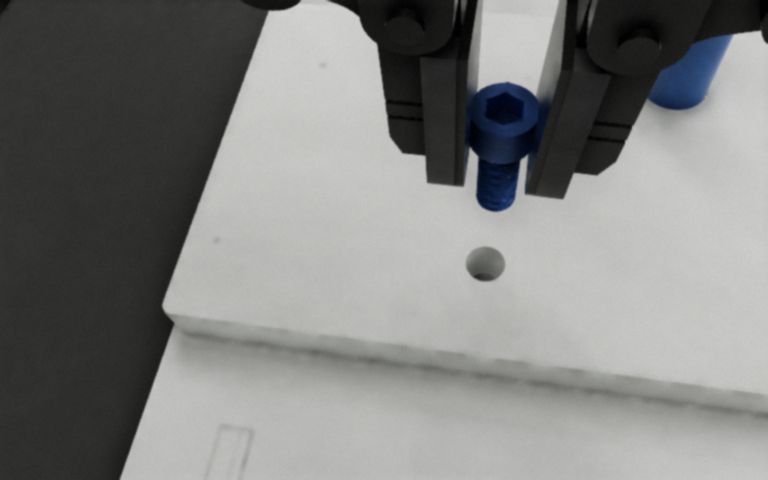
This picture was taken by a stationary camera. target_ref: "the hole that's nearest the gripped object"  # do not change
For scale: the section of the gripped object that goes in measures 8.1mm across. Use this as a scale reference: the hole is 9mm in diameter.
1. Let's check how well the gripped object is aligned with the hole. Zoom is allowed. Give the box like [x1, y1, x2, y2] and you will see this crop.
[330, 40, 610, 320]
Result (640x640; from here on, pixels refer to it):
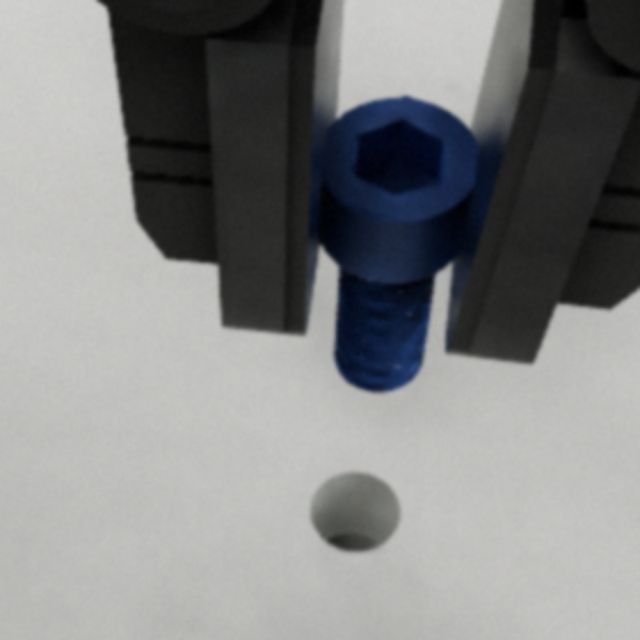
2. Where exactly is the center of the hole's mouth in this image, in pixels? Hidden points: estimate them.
(355, 510)
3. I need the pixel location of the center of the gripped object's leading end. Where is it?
(378, 358)
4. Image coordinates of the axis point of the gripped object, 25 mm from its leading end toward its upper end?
(395, 183)
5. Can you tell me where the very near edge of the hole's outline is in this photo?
(352, 550)
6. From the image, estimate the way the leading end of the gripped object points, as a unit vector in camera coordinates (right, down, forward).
[0.09, 0.50, 0.86]
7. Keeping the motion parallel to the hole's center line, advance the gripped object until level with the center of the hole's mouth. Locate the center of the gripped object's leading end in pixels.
(370, 464)
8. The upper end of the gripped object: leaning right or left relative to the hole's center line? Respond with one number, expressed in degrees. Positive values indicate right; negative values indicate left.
1
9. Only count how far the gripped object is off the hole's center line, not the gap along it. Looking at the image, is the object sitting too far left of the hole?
No
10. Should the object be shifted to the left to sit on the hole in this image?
Yes
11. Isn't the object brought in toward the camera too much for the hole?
No
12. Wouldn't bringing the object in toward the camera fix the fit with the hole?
Yes
